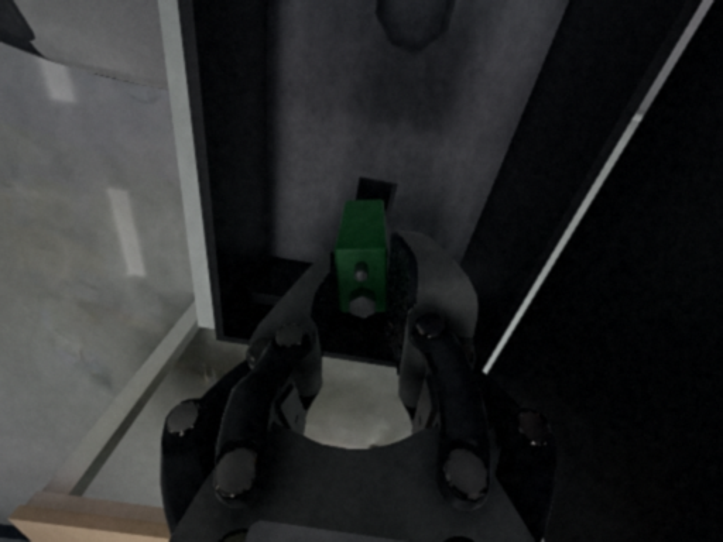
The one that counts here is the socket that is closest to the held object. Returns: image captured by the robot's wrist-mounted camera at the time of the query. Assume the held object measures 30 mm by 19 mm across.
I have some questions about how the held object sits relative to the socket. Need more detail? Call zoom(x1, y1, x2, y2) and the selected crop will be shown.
zoom(290, 160, 490, 360)
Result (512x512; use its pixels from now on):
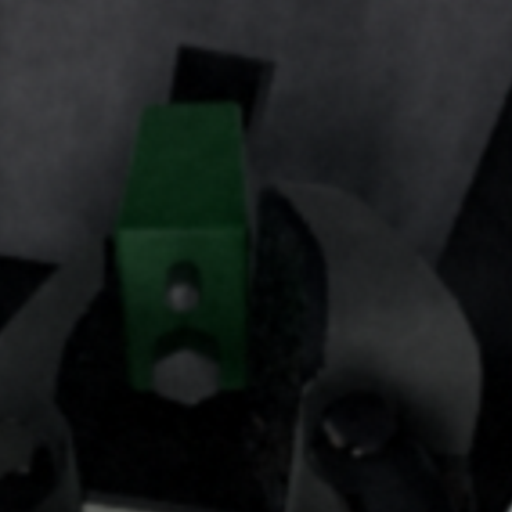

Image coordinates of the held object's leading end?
[192, 173]

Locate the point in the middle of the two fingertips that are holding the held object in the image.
[189, 247]

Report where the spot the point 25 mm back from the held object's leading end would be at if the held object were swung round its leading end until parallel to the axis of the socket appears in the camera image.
[188, 234]

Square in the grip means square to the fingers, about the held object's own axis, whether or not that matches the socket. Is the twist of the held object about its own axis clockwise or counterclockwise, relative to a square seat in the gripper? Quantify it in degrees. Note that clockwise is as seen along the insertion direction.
Counterclockwise, 1.5°

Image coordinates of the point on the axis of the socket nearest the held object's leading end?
[212, 162]

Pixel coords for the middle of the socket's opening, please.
[213, 124]

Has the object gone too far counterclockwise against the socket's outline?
Yes

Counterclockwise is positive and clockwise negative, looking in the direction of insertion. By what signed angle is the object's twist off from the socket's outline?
+12.2°

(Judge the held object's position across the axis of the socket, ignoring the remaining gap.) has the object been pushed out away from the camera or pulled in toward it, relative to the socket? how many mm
pushed out away from the camera, 2.6 mm

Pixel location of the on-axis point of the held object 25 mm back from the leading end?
[189, 234]

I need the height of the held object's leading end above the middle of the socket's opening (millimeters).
20.6 mm

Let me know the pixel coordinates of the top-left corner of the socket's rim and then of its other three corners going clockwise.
[178, 43], [277, 62], [244, 197], [154, 181]

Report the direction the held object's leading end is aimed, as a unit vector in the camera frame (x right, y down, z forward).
[0.03, -0.54, 0.84]

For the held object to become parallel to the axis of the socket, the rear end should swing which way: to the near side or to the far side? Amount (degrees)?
Far side, 0.1°

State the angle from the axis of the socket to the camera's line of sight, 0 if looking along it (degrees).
21.0°

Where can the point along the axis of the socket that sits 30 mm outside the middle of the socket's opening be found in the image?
[211, 182]
